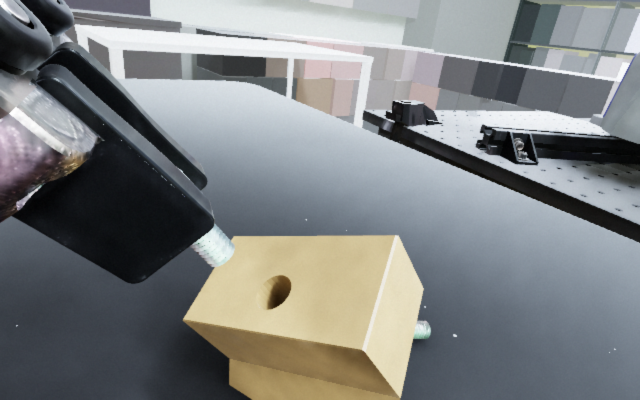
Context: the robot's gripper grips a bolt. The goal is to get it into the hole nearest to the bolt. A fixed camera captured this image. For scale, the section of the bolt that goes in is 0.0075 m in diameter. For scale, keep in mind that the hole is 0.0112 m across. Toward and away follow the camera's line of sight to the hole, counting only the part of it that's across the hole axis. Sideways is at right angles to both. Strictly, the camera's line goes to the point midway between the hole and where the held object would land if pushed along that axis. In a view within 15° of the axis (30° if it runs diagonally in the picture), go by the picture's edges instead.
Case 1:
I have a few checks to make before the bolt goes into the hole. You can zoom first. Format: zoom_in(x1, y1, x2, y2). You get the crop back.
zoom_in(190, 200, 330, 340)
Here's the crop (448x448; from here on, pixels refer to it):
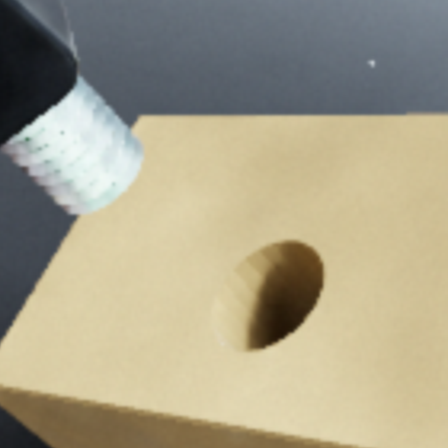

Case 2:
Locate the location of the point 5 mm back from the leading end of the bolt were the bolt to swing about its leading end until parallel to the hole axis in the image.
[62, 131]

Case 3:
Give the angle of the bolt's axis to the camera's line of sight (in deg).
55

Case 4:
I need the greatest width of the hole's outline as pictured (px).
132

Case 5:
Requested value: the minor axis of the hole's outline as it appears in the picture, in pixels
87

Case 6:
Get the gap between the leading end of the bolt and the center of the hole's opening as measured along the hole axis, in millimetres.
22

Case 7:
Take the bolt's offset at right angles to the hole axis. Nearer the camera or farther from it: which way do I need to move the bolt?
Farther from it.

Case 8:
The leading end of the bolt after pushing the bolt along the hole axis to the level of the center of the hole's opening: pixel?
[246, 328]

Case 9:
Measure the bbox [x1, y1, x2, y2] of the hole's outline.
[211, 240, 324, 352]

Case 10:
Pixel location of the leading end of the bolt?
[100, 172]

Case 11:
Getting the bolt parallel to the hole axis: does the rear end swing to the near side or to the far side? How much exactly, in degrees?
1° to the far side

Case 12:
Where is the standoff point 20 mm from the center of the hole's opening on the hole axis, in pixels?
[141, 152]

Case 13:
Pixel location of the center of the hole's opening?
[267, 294]

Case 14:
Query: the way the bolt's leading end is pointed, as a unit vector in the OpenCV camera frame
[0.43, 0.67, 0.61]

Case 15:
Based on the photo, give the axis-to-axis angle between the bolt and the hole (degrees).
2
